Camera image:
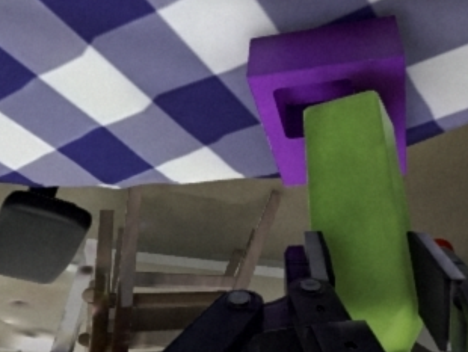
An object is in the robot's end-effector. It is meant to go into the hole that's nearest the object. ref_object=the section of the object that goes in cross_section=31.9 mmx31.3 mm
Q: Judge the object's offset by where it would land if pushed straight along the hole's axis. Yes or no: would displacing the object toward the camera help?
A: No

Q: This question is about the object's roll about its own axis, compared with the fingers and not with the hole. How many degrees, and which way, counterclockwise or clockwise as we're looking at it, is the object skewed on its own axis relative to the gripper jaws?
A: 26 degrees counterclockwise

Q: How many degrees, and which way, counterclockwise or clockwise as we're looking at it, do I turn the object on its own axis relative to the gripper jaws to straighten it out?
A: 26 degrees clockwise

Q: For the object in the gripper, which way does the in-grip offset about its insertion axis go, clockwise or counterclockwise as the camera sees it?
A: counterclockwise

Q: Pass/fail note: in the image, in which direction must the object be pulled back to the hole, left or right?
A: Left

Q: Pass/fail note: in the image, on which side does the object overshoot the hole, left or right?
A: Right

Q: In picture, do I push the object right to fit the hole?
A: No

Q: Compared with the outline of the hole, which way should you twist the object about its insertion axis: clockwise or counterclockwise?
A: Twist it clockwise.

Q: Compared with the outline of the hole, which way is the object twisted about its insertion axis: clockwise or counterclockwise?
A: It's twisted counterclockwise.

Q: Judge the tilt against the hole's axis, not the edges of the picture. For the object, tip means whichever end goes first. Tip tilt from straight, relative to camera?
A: 11° toward the camera.
